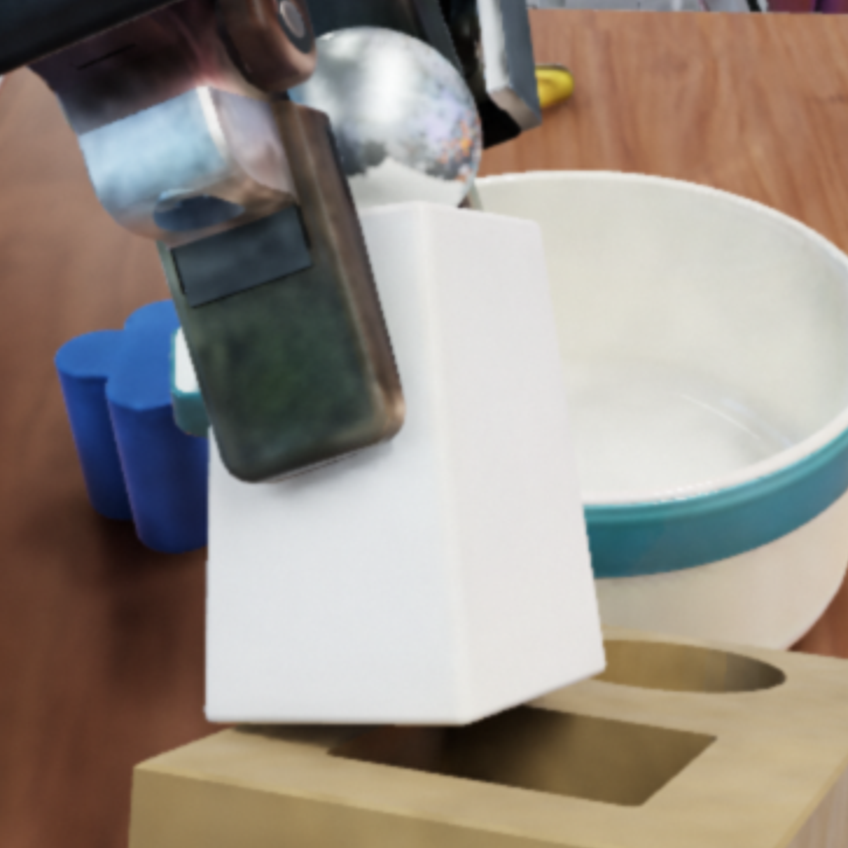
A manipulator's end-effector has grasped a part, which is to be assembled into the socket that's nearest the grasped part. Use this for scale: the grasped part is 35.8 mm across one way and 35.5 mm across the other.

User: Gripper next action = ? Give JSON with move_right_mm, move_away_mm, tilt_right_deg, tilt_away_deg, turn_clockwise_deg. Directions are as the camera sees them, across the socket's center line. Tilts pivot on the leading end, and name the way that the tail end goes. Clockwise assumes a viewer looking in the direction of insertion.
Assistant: {"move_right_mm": 14.6, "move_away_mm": -5.2, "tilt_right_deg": 9, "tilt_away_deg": -4, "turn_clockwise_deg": -8}
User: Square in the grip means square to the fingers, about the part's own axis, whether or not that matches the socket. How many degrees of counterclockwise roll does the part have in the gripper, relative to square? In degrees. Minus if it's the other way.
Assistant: -7
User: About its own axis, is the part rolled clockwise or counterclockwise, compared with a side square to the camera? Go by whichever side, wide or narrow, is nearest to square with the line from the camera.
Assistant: Clockwise
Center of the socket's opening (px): (534, 744)
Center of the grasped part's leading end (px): (415, 697)
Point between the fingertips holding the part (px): (395, 452)
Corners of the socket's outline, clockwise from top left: (319, 754), (450, 693), (721, 736), (638, 808)
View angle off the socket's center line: 76 degrees
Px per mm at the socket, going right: 8.4
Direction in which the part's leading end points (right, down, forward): [0.07, 1.00, 0.06]
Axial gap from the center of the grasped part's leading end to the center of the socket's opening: 3 mm
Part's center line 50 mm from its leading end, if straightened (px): (449, 282)
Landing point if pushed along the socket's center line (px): (412, 725)
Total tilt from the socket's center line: 10 degrees
